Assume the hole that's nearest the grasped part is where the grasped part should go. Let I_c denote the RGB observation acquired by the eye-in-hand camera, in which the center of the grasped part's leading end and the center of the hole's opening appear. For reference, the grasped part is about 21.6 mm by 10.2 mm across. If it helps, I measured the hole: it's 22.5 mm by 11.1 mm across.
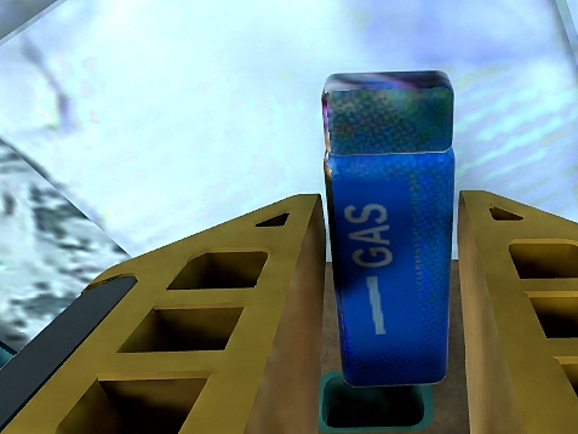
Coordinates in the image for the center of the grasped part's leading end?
[394, 369]
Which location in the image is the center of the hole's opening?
[373, 399]
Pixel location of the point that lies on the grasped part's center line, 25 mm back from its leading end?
[392, 280]
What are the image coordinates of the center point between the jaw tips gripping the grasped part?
[390, 207]
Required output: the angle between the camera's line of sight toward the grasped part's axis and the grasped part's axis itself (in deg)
36
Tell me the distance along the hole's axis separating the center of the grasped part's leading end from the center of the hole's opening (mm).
11.8
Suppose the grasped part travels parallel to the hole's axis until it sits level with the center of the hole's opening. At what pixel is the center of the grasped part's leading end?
[394, 400]
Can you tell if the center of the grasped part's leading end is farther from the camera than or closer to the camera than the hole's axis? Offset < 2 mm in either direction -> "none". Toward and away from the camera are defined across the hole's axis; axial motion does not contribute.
none
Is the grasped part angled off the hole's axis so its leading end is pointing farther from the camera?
No
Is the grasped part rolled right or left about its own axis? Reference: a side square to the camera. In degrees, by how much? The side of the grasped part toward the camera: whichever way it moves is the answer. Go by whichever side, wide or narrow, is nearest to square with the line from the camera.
1 deg right
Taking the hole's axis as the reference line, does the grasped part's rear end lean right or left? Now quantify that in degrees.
1 deg left
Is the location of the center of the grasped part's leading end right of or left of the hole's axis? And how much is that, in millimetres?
4.7 mm right
